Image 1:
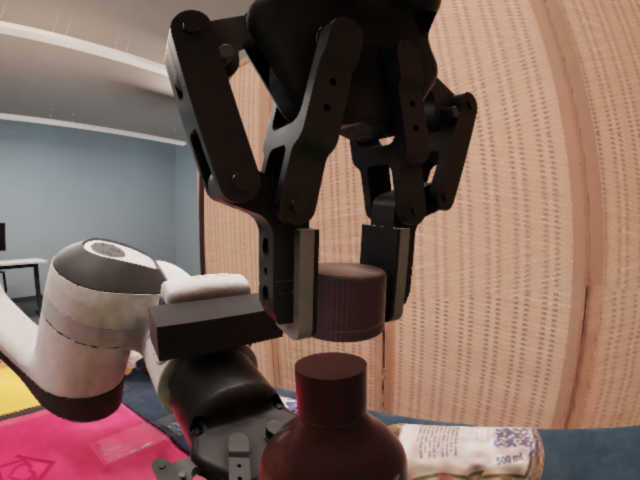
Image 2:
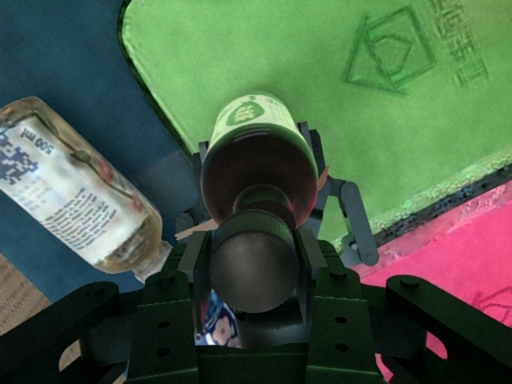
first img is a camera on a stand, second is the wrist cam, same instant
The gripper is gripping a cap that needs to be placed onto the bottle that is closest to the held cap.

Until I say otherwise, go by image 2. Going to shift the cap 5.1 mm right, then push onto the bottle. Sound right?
Not yet. Tilt the cap's rear end 5.0° to the far side, pivoting on its leading end. Then make that move, and push it straight on.
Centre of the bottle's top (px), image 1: [330, 364]
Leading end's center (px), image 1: [341, 327]
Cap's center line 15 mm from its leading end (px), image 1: [342, 289]
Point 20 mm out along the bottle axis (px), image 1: [329, 314]
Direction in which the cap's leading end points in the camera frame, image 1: [-0.02, 0.99, 0.10]
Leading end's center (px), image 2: [253, 247]
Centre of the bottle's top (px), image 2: [264, 229]
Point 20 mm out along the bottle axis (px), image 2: [266, 253]
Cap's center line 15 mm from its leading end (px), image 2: [253, 264]
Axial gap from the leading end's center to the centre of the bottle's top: 14.2 mm
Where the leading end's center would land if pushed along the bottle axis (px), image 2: [252, 231]
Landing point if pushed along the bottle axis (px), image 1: [341, 361]
